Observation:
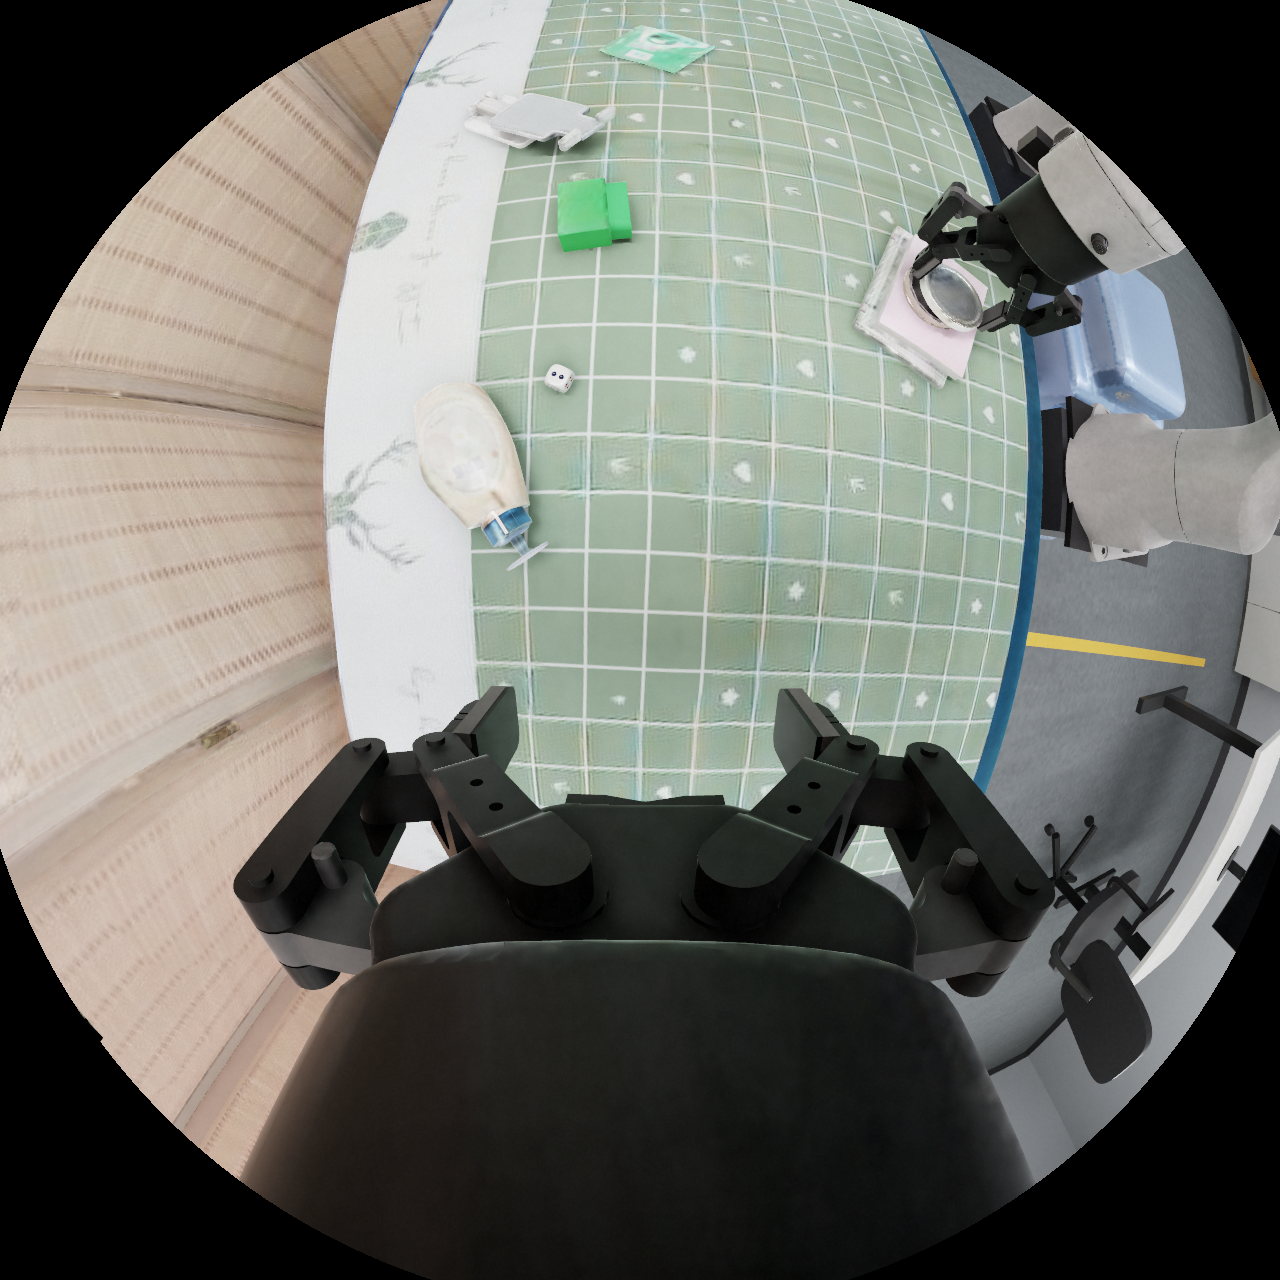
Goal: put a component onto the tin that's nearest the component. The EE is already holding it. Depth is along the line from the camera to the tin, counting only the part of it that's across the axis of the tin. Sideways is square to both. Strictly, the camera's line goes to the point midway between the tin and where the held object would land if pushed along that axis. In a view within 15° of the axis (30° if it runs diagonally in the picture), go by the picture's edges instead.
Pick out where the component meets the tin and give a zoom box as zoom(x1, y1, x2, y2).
zoom(870, 210, 1020, 360)
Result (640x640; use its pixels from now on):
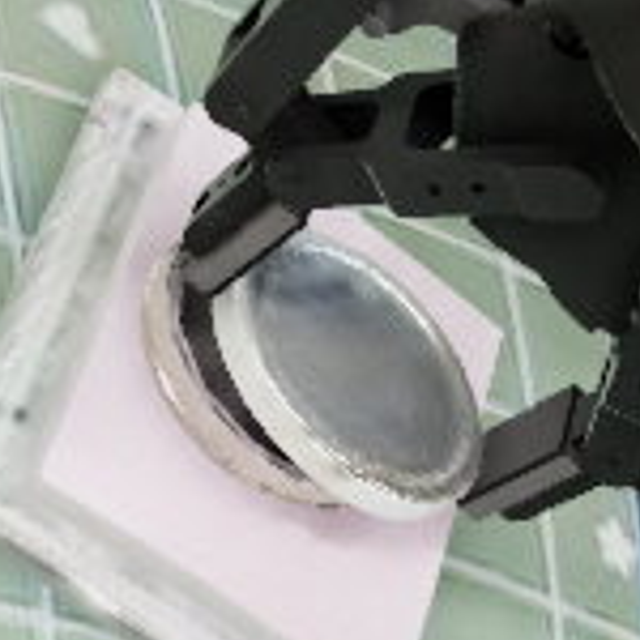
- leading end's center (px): [341, 378]
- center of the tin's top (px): [294, 355]
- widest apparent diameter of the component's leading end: 329 px
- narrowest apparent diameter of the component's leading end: 175 px
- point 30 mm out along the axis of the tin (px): [373, 304]
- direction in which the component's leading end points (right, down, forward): [-0.04, -0.18, 0.98]
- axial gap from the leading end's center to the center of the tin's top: 0.43 cm
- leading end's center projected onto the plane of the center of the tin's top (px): [330, 385]
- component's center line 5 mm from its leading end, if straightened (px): [354, 370]
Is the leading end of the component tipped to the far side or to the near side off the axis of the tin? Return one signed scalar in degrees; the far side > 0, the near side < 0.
-6
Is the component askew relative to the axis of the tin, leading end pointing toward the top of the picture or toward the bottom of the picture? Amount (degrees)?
down, 2°
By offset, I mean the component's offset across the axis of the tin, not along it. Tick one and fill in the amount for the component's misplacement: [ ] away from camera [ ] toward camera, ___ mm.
Away from camera, 3.6 mm
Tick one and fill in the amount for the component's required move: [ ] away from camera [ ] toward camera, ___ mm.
Toward camera, 3.6 mm
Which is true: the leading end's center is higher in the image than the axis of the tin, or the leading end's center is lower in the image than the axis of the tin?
lower
